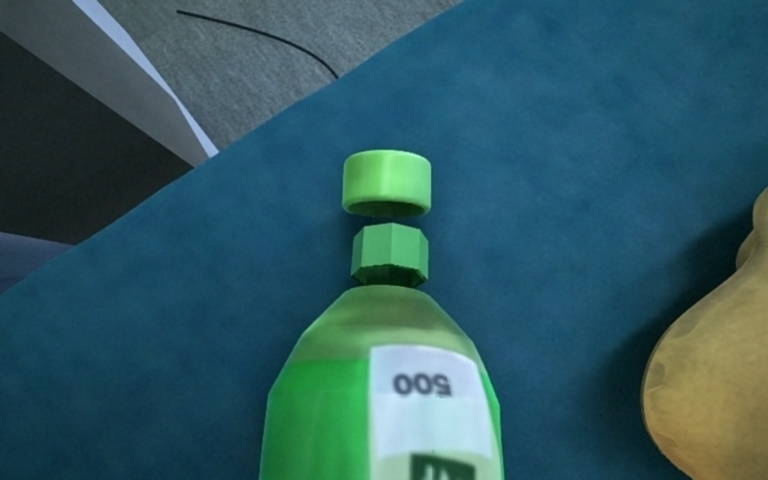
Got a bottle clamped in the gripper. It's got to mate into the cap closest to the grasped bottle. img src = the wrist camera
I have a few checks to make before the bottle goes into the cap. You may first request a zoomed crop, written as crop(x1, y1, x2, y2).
crop(180, 110, 550, 480)
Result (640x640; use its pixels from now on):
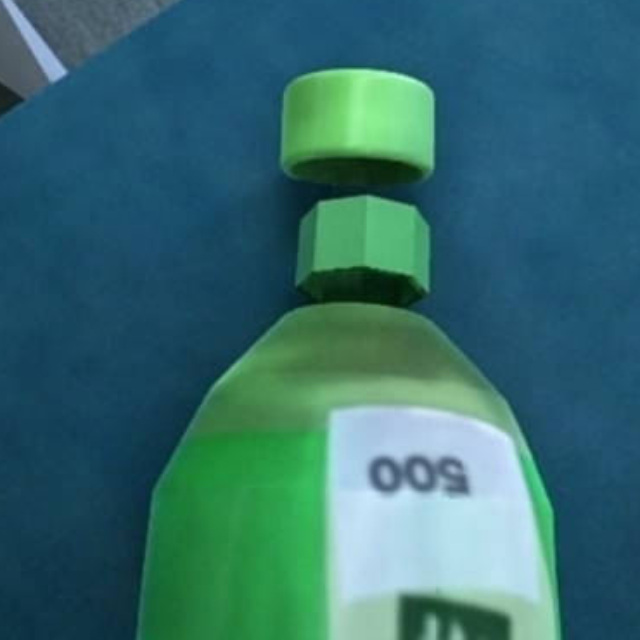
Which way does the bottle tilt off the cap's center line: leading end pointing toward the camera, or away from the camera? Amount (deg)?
16° away
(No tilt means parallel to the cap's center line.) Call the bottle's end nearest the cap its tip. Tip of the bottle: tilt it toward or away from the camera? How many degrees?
Toward, 16°
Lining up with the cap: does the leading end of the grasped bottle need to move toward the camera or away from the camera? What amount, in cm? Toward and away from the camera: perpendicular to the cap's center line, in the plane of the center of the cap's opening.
0.16 cm toward
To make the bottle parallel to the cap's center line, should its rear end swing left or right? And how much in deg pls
1° right
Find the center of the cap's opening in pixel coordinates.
(357, 171)
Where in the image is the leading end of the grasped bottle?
(364, 223)
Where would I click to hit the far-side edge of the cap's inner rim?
(356, 185)
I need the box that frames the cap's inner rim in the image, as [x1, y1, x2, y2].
[289, 156, 424, 185]
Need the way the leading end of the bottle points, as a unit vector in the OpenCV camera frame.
[0.05, -0.91, 0.42]
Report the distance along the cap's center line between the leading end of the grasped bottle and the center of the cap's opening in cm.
1.02 cm
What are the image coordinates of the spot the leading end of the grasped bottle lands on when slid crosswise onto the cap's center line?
(355, 222)
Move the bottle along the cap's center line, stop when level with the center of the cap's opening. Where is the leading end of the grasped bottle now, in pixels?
(366, 173)
